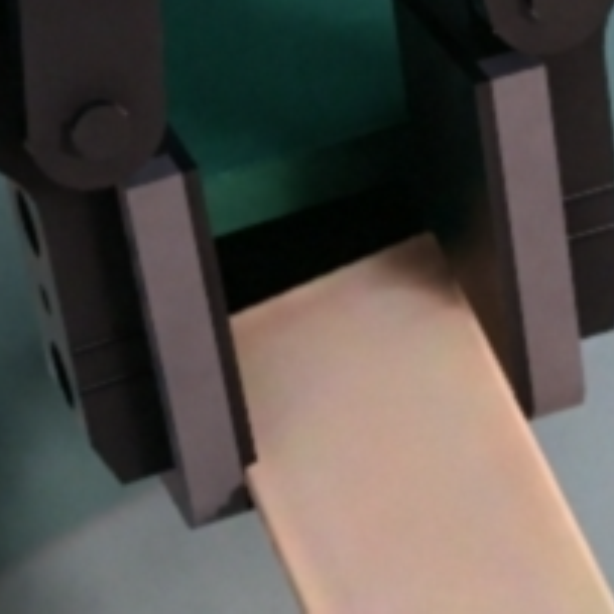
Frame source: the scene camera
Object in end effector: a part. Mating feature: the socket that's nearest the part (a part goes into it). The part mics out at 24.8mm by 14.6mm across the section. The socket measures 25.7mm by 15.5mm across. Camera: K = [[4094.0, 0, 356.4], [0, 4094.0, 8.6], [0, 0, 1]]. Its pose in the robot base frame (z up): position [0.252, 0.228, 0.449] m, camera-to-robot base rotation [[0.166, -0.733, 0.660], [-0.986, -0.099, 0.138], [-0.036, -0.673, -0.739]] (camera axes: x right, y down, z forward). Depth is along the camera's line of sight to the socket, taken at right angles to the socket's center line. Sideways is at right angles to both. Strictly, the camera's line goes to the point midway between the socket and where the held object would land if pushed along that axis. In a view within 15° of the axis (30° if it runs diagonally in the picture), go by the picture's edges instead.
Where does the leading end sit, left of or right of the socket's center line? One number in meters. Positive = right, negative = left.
-0.004

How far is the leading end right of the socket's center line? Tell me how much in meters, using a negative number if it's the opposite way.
-0.004

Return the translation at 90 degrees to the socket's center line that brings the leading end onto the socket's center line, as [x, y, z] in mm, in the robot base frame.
[1.9, -3.0, 0.4]

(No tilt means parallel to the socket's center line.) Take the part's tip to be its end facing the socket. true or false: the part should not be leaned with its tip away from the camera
false

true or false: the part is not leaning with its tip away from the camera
true

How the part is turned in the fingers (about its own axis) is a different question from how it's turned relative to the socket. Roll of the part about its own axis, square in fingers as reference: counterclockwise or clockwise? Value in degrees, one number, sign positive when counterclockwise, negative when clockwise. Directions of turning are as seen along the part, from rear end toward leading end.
11

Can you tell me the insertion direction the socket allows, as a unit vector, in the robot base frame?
[0.84, 0.50, -0.21]

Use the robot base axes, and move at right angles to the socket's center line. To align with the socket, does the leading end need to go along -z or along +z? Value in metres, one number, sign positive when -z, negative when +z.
0.000

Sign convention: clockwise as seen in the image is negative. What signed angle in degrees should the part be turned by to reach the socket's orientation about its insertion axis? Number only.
-11

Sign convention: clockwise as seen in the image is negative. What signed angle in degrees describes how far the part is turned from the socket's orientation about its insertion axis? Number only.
11
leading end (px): [321, 320]
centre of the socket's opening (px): [333, 266]
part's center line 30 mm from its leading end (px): [440, 579]
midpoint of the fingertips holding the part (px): [345, 360]
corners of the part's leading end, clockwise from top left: [180, 333], [430, 224], [457, 308], [214, 414]
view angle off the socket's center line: 42°
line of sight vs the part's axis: 56°
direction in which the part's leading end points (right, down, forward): [-0.36, -0.71, 0.61]
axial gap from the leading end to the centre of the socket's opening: 0.006 m
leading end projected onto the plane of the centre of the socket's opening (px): [298, 281]
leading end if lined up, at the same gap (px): [356, 305]
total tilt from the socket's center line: 14°
